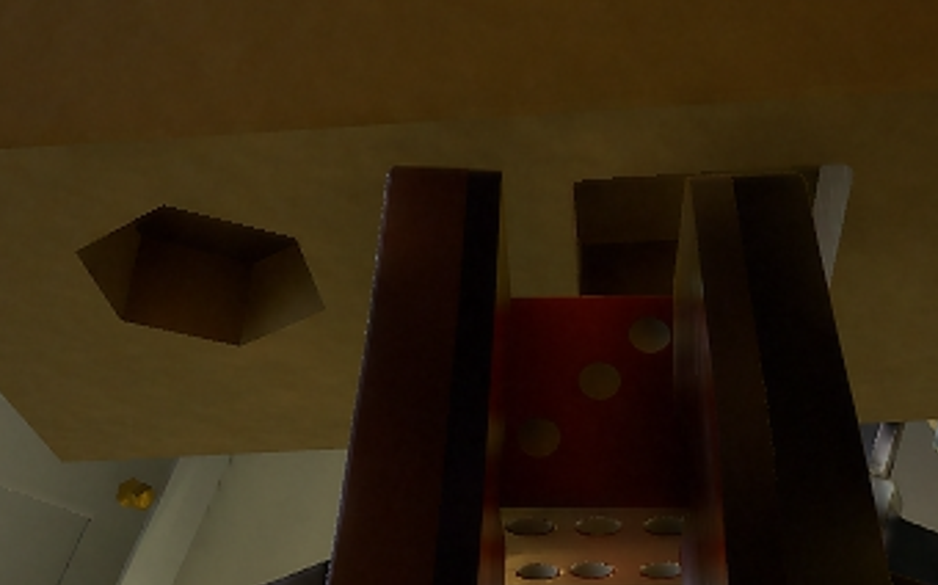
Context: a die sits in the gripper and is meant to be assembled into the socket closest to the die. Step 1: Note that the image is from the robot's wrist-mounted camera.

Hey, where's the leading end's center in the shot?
(591, 348)
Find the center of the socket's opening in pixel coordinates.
(705, 252)
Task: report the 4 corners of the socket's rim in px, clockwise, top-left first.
(562, 180), (854, 163), (828, 314), (580, 328)
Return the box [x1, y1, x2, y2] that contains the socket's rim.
[562, 163, 854, 328]
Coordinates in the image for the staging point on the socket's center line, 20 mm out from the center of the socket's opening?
(730, 493)
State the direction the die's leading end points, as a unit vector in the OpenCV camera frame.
[0.02, -0.80, 0.60]
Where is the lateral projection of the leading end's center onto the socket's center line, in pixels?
(719, 386)
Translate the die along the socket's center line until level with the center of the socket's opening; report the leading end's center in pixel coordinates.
(586, 211)
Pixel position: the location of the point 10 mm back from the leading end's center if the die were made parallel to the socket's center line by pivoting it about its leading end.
(596, 483)
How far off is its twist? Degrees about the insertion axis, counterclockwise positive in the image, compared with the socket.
-2
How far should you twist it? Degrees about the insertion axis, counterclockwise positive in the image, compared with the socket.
+2
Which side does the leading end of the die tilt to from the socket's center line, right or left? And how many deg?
right, 2°
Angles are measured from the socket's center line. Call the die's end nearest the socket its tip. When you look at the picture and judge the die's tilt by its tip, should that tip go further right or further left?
The tip should go further left.
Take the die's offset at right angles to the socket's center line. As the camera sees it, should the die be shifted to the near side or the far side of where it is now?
the far side
